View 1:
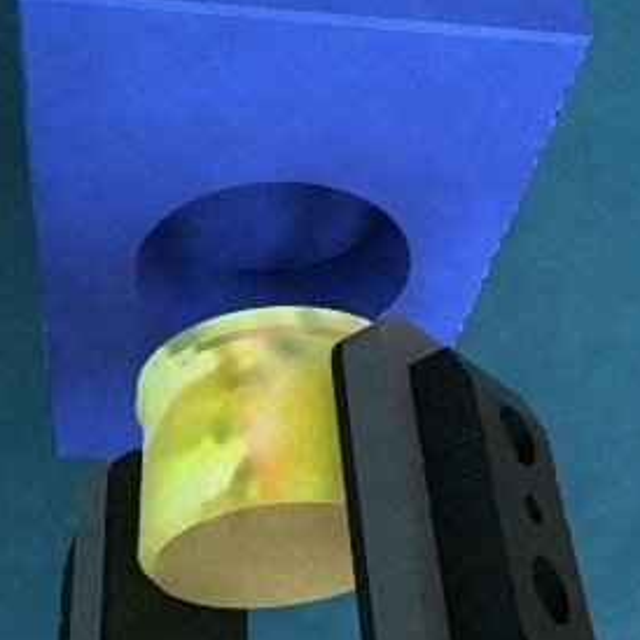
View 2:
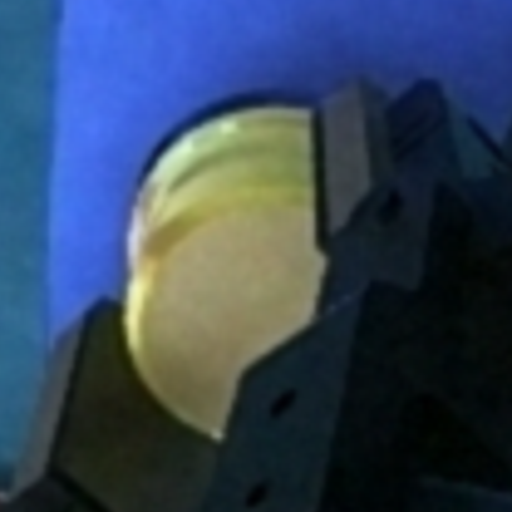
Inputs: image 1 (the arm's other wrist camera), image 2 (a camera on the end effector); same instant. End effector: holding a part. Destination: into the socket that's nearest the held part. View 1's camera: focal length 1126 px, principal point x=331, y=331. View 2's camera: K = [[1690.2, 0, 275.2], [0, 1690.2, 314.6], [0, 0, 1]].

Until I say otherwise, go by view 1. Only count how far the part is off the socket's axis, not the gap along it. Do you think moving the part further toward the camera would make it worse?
No
